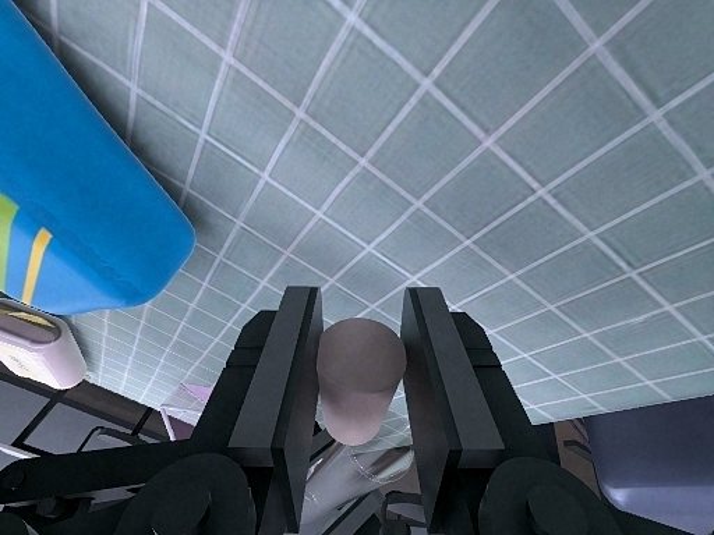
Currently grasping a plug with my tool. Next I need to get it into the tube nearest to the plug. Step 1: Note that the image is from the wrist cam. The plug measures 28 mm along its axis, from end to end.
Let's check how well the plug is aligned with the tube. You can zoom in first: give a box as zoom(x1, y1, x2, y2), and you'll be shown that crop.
zoom(240, 310, 450, 520)
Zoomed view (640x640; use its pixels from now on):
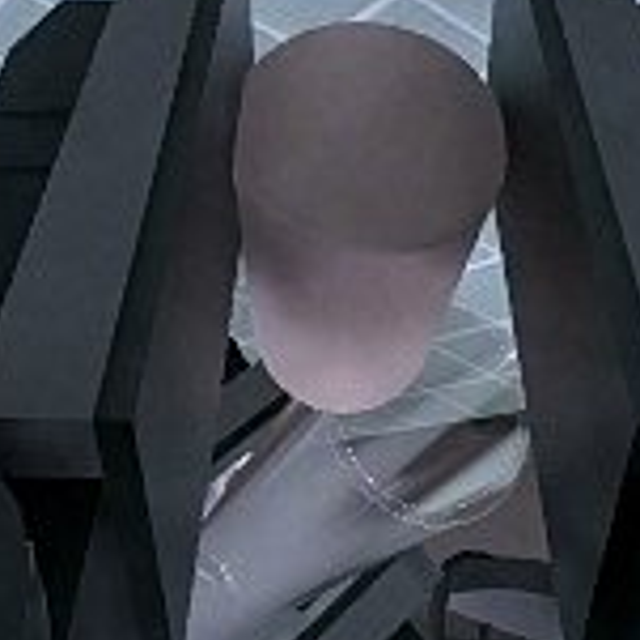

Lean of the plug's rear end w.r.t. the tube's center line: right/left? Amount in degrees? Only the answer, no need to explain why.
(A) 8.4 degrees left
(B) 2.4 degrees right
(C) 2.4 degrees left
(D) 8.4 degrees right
A

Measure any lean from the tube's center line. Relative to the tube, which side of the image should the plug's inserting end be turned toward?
Left

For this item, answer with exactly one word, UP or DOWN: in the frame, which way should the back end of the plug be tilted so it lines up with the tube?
DOWN

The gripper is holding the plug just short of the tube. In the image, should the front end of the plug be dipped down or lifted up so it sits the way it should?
up

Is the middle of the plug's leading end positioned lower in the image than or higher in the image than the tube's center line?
Higher
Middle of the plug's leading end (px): (342, 322)
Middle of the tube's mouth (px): (430, 394)
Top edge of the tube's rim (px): (426, 294)
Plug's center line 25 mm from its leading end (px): (366, 144)
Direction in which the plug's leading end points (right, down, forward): [-0.08, 0.78, 0.62]
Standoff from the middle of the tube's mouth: 0.37 cm
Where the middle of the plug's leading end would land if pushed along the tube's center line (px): (333, 334)
